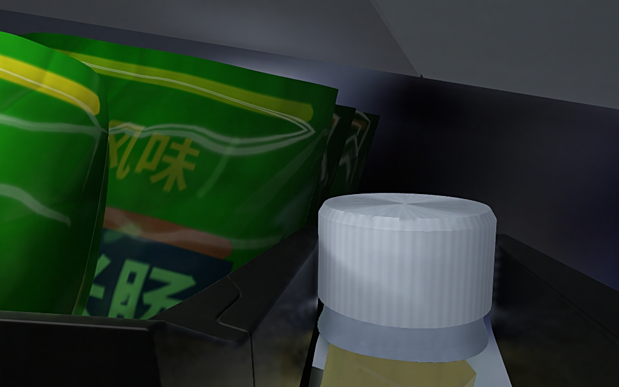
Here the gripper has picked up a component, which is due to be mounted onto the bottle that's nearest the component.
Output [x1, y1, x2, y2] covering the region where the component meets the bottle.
[210, 77, 520, 387]
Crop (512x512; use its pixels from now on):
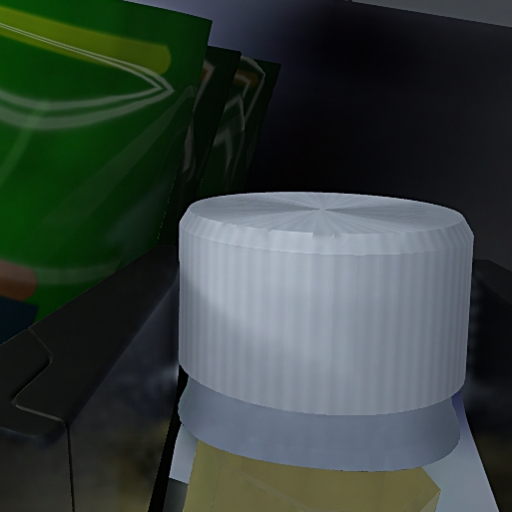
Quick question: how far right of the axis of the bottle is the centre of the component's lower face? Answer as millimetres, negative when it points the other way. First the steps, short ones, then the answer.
Leading end at (315, 404), bottle at (317, 453)
Gap along the axis ≈ 5.4 mm
Pushed straight on, it lands at (306, 441)
Its miss has a component of 13.3 px left
Scale that way ≈ 7.79 px/mm
Offset = 13.3 / 7.79 = 1.7 mm
So: -1.7
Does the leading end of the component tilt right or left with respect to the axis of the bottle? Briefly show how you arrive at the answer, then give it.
Leading end at (315, 404)
20 mm back along its center line: (320, 257)
If it were straight, that would be at (349, 261)
The difference has a component of 29.1 px left
At about 7.92 px/mm, that's 29.1 / 7.92 = 3.7 mm
Its top leans asin(3.7 / 20) = 11° that way, so its leading end points right
So: right
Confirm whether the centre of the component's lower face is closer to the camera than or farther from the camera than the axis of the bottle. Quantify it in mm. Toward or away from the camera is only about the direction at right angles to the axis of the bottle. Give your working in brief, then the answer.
Leading end at (315, 404), bottle at (317, 453)
Gap along the axis ≈ 5.4 mm
Pushed straight on, it lands at (306, 441)
Its miss has a component of 7.4 px farther from the camera
Scale that way ≈ 3.25 px/mm
Offset = 7.4 / 3.25 = 2.3 mm
So: farther, 2.3 mm
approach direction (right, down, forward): [-0.19, 0.97, 0.17]
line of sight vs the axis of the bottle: 65°
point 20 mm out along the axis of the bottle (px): (352, 309)
